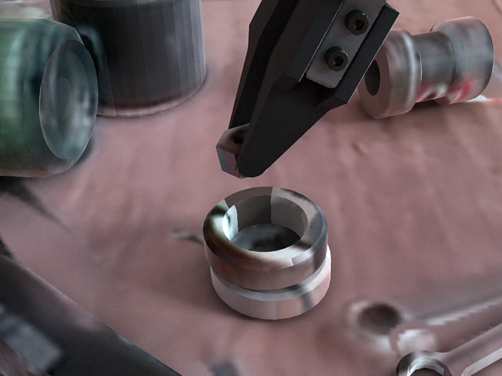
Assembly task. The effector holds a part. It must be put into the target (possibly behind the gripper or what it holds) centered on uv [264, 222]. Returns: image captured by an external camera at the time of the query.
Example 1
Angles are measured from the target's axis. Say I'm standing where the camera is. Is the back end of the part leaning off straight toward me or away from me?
Away

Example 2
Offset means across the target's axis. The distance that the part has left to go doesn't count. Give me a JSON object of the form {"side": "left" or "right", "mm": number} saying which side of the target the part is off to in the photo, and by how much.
{"side": "left", "mm": 4.1}

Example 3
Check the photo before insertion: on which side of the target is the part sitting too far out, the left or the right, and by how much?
The left, 4.1 mm

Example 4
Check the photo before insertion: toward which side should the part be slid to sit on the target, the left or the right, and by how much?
The right, 4.1 mm

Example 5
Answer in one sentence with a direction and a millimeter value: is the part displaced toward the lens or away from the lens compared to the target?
It is displaced 5.6 mm away from the lens.

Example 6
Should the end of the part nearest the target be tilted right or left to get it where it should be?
left
